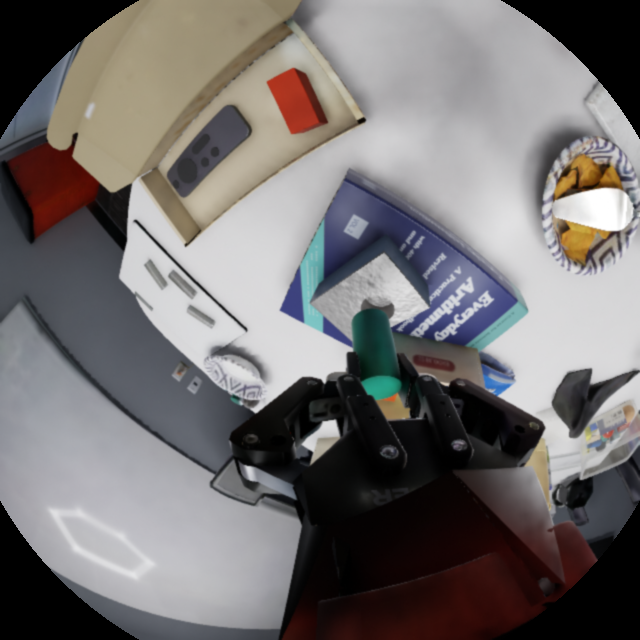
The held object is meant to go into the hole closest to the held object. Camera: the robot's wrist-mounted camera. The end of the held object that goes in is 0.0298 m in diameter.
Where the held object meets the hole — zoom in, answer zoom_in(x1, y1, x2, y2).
zoom_in(240, 210, 450, 420)
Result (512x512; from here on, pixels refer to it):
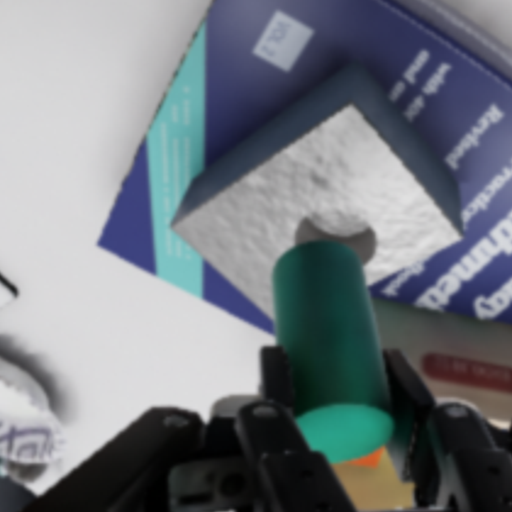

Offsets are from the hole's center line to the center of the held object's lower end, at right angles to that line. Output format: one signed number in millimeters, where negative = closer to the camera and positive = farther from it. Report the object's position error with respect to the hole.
-17

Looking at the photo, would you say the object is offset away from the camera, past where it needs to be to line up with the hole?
No

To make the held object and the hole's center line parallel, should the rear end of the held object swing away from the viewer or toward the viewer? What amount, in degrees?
0°

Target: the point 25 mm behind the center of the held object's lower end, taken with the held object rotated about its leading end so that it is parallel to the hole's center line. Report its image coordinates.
(306, 331)

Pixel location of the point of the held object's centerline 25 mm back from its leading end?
(326, 333)

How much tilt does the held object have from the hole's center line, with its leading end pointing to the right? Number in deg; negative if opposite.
-13

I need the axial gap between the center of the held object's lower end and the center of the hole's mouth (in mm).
37

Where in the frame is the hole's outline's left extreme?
(294, 235)

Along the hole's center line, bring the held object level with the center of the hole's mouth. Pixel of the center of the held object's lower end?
(329, 205)

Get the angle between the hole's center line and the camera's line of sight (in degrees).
40

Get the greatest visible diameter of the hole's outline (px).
83

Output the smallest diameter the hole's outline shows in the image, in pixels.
64

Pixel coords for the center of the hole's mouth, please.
(335, 241)

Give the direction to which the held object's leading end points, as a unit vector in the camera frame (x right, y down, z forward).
[0.04, -0.68, 0.73]

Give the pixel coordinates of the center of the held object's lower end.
(317, 274)

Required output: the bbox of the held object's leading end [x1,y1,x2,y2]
[271, 238, 362, 306]
